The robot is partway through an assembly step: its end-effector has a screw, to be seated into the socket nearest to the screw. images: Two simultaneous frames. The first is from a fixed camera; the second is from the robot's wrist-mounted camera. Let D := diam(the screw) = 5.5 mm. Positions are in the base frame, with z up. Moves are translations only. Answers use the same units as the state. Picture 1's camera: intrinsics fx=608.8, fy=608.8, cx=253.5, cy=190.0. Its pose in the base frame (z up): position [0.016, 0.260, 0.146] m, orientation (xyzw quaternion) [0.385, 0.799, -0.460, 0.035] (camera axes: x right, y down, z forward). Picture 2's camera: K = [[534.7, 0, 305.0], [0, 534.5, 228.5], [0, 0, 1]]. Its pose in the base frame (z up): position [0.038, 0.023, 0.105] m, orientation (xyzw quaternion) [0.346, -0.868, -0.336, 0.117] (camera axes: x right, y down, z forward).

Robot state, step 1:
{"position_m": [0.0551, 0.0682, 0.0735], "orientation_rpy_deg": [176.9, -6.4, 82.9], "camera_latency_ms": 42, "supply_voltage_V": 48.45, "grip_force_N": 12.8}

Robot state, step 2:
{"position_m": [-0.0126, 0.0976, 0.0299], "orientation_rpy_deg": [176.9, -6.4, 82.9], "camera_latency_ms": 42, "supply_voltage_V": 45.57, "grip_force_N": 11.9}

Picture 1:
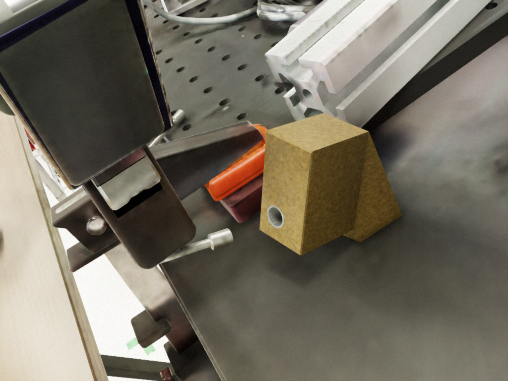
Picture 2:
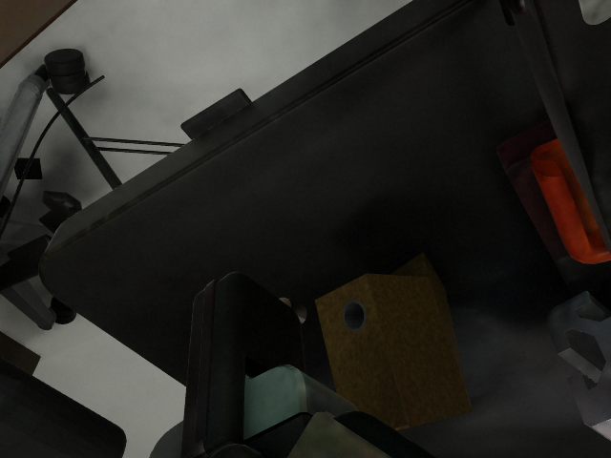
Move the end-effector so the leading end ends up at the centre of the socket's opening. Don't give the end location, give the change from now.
[-0.0185, -0.0019, -0.0093]

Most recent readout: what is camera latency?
42 ms

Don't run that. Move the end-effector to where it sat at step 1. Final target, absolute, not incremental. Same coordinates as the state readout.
[0.0551, 0.0682, 0.0735]
